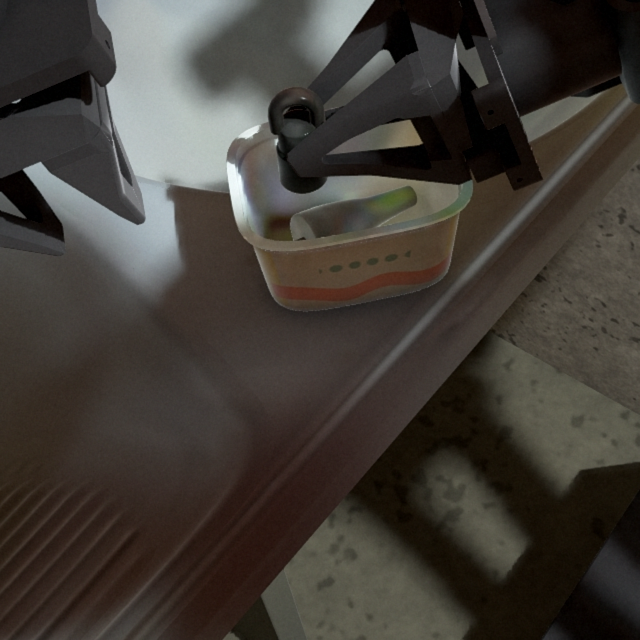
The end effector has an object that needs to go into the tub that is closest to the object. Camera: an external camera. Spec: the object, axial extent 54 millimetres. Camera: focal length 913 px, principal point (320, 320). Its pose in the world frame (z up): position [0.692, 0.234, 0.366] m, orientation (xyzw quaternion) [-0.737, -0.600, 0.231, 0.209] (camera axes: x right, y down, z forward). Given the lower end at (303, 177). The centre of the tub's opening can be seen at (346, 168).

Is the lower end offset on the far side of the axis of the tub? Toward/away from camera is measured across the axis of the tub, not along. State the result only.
No
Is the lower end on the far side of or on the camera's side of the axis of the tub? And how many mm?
Camera's side, 4.7 mm
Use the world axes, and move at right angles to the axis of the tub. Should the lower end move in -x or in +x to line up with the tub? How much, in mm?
-x, 2.7 mm
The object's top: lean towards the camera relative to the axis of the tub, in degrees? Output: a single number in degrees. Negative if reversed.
0
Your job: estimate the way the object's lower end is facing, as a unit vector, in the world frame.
[-0.01, -0.02, -1.00]
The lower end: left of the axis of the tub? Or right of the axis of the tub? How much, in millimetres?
Left, 20.8 mm
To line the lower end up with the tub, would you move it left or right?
Right
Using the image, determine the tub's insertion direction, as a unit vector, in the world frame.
[0.00, 0.00, -1.00]
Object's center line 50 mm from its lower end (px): (294, 96)
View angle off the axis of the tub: 46 degrees
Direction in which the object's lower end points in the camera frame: [0.07, 0.58, 0.81]
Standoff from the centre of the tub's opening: 2.3 mm
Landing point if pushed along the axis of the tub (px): (304, 180)
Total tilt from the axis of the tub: 1 degree
